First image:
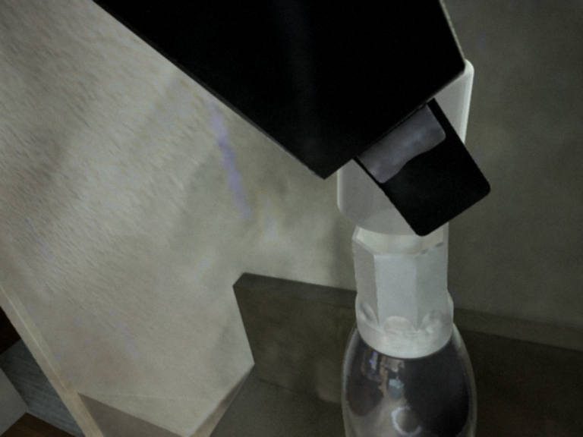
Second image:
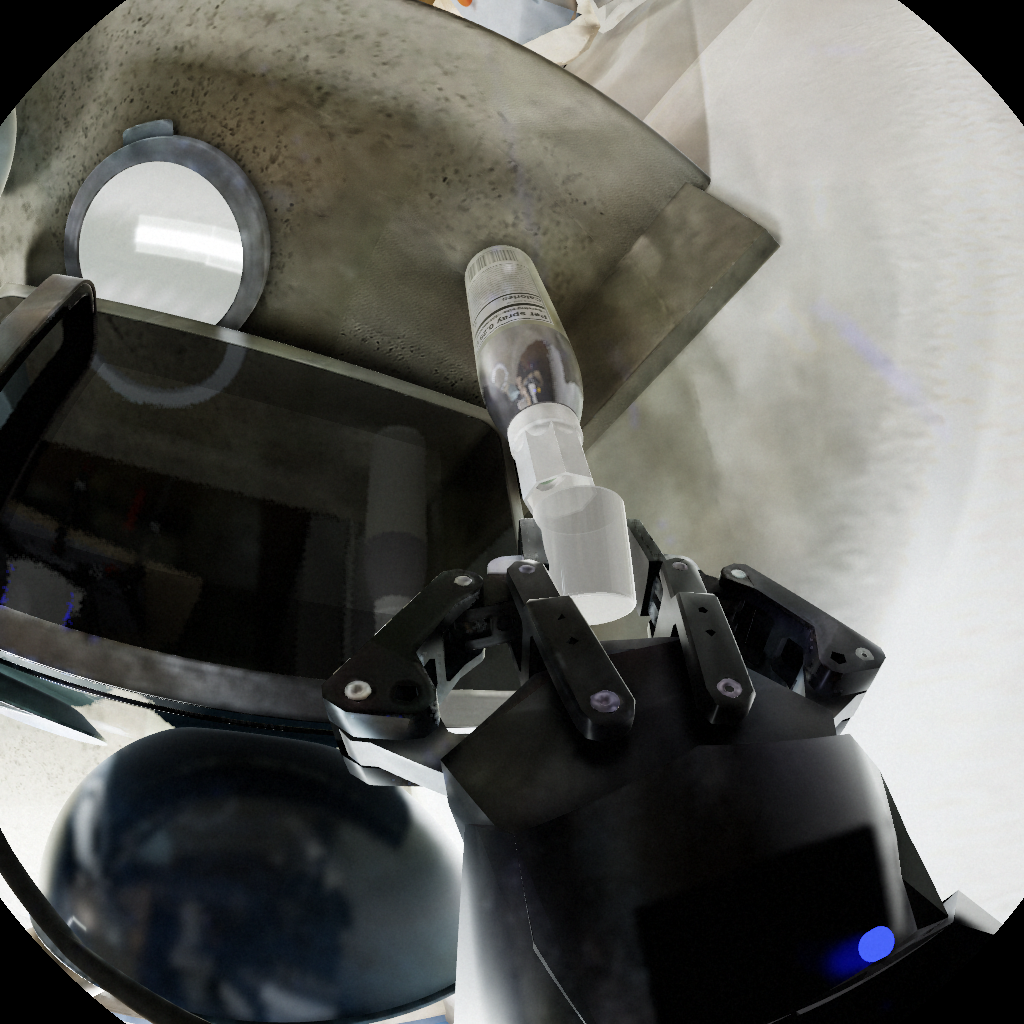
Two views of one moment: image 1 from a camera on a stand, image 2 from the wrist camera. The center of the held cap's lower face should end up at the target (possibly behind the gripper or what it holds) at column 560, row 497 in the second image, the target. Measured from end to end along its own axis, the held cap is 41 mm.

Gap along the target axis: 7.8 mm
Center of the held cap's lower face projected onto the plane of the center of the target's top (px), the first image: (395, 221)

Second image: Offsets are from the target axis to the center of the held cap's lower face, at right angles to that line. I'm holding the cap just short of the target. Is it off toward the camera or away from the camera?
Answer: It's off away from the camera.

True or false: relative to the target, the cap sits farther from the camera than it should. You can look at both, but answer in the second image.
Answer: True
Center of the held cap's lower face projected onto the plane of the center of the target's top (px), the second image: (574, 496)
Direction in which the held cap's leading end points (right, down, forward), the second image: [-0.02, -0.84, 0.54]
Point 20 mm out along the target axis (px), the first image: (397, 171)

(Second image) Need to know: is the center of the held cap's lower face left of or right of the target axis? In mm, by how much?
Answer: Right, 5.3 mm
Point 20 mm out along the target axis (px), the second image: (571, 539)
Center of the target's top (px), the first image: (399, 230)
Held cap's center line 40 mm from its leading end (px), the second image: (588, 609)
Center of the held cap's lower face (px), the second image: (578, 512)
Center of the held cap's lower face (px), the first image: (394, 200)

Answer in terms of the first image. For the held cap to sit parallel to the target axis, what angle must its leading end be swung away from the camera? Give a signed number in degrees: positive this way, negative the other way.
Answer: -5.6
